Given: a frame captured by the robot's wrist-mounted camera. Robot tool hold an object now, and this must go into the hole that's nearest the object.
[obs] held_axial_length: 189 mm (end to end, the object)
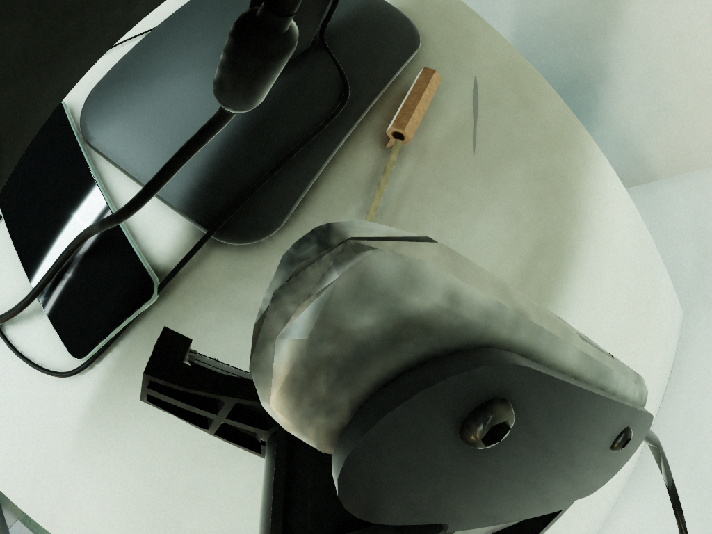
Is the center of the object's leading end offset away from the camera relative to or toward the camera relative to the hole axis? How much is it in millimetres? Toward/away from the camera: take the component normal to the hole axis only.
1 mm away
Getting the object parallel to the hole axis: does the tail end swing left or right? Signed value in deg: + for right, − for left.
-6
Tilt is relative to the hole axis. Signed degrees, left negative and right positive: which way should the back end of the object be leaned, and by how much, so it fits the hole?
-6°
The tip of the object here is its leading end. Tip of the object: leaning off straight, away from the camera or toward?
Toward
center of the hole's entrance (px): (398, 136)
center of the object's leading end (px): (398, 141)
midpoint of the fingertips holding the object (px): (344, 287)
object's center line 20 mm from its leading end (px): (388, 168)
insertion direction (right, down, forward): [0.43, -0.88, 0.20]
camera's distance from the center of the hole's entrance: 20.5 cm
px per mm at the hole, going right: 1.7
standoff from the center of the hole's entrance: 3 mm
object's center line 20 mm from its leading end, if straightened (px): (385, 166)
